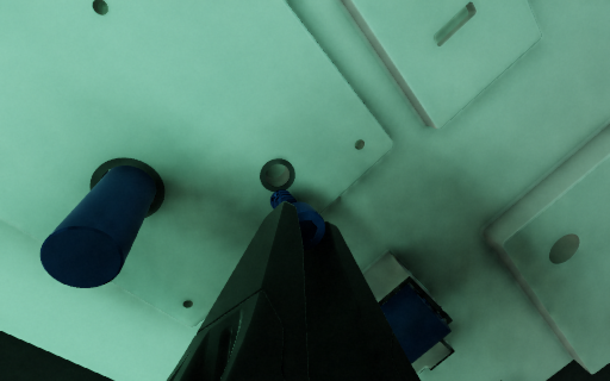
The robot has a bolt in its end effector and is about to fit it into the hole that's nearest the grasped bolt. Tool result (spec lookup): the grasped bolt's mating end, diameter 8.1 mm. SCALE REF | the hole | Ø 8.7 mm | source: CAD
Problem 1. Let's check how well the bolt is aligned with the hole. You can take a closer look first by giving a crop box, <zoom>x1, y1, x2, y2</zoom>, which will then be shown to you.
<zoom>220, 140, 340, 260</zoom>
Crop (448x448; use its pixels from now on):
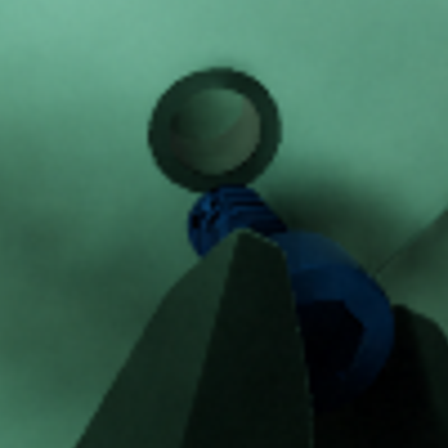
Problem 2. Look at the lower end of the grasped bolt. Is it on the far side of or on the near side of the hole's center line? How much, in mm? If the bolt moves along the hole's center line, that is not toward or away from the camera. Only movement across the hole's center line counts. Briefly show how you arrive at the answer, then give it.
Leading end at [226, 221], hole at [215, 132]
Gap along the axis ≈ 1.7 mm
Pushed straight in, it lands at [223, 214]
Its miss has a component of 78.4 px to the far side
Scale that way ≈ 9.53 px/mm
Offset = 78.4 / 9.53 = 8.2 mm
So: far side, 8.2 mm
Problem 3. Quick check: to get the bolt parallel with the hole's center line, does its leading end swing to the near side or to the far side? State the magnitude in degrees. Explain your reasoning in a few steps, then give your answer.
Leading end at [226, 221]
20 mm back along its center line: [287, 300]
If it were straight, that would be at [264, 320]
The difference has a component of 8.5 px to the near side
At about 10.56 px/mm, that's 8.5 / 10.56 = 0.8 mm
Its rear end leans asin(0.8 / 20) = 2° that way, so its leading end points to the far side
So: near side, 2 degrees
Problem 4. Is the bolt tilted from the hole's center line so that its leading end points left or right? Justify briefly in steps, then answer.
Leading end at [226, 221]
20 mm back along its center line: [287, 300]
If it were straight, that would be at [264, 320]
The difference has a component of 28.5 px right
At about 12.22 px/mm, that's 28.5 / 12.22 = 2.3 mm
Its rear end leans asin(2.3 / 20) = 7° that way, so its leading end points left
So: left
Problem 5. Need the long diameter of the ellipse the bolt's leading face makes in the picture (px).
85 px
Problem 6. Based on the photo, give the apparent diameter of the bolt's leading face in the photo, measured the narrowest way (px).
76 px
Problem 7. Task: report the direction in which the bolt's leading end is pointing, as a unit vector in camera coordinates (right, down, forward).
[-0.32, -0.30, 0.90]
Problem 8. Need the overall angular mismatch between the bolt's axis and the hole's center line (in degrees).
7 degrees
